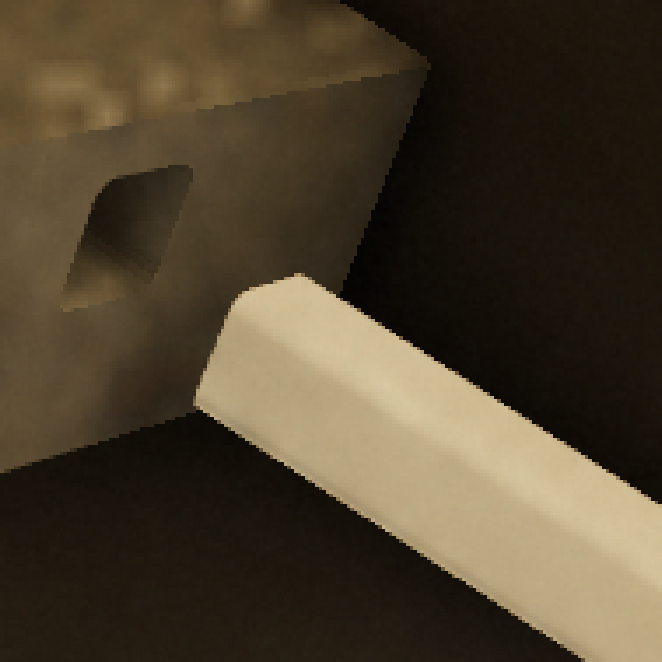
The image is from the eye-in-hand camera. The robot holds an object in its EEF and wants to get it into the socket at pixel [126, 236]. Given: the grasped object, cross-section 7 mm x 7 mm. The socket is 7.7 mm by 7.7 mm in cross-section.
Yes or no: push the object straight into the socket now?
No. Swing the object's rear end 2.8° towards the camera, pivoting on its leading end. Shift the object 1 mm up in the image and 6 mm towards the camera. Then push it straight in.
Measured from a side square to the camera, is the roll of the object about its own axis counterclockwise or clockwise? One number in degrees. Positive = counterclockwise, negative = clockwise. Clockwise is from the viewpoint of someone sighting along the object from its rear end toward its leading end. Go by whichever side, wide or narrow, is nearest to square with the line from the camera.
26.6
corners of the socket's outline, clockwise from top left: [101, 180], [199, 159], [150, 290], [52, 315]
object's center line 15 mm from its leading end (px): [489, 495]
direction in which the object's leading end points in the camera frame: [-0.83, -0.54, 0.12]
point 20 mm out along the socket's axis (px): [442, 453]
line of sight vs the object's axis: 67.3°
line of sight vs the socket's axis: 62.3°
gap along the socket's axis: 5 mm
